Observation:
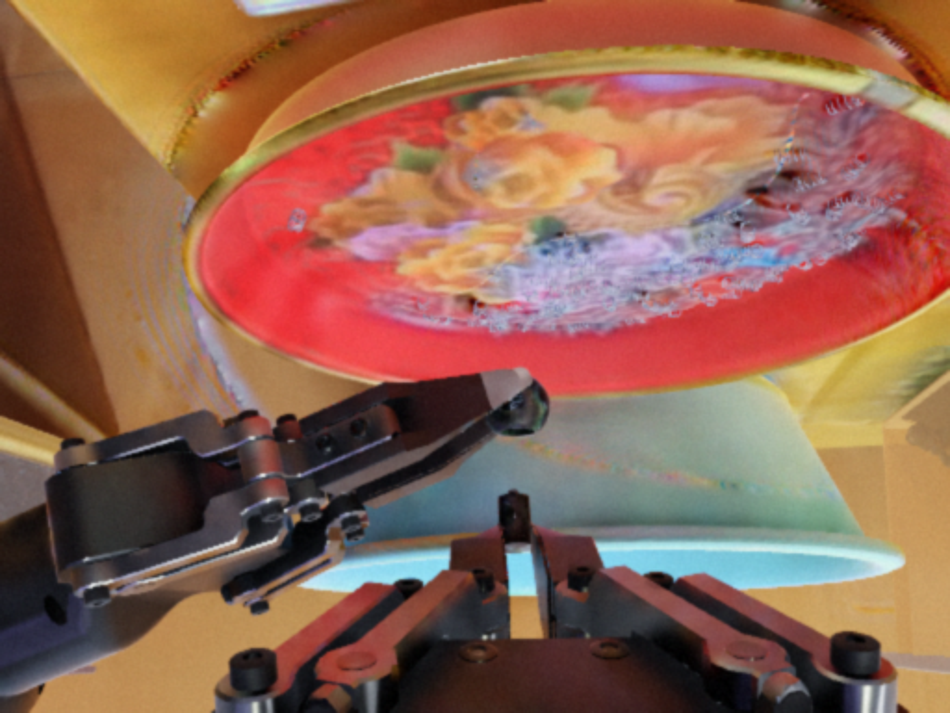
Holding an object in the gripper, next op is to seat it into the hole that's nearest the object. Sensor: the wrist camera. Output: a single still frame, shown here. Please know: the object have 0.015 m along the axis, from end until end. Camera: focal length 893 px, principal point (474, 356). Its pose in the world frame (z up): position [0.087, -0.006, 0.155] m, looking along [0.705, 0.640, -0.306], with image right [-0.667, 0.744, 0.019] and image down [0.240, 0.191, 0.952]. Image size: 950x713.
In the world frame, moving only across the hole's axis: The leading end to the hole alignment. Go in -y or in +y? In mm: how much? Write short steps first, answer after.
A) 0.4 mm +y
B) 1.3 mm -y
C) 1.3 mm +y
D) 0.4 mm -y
Move right ≈ 1.7 mm, along [-0.70, 0.71, 0.00]
Move away from the camera ≈ 0.2 mm, along [0.71, 0.70, 0.00]
y: 1.7 × 0.71 + 0.2 × 0.7 = 1.3 mm
=> C
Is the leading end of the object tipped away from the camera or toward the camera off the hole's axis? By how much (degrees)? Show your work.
If it were straight, the object would be seen about 81° from end-on
It's seen about 70° from end-on
Its back end leans 81 - 70 = 11° toward the camera, so its leading end points away from the camera
=> away, 11°
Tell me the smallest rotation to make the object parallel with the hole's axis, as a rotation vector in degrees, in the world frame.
[-7, 8, 0]
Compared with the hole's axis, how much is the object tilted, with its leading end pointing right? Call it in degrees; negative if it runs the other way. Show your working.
Leading end at (513, 490)
10 mm back along its center line: (515, 527)
If it were straight, that would be at (514, 529)
The difference has a component of 0.6 px right
At about 3.9 px/mm, that's 0.6 / 3.9 = 0.2 mm
Its back end leans asin(0.2 / 10) = 1° that way, so its leading end points left
=> -1
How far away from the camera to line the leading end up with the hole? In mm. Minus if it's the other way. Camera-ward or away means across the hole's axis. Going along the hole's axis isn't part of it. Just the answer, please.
0.2
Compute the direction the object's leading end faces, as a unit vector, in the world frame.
[0.15, 0.12, -0.98]
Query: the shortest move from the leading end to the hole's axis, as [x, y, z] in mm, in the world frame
[-1.0, 1.4, 0.0]
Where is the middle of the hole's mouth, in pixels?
(517, 432)
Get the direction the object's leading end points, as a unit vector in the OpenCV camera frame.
[-0.03, -0.88, 0.48]
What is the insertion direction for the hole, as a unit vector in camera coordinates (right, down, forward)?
[-0.02, -0.95, 0.31]
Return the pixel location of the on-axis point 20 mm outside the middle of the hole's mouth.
(520, 507)
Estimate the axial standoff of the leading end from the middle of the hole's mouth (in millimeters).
15.6 mm
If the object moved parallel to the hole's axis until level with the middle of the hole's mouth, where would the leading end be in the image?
(511, 432)
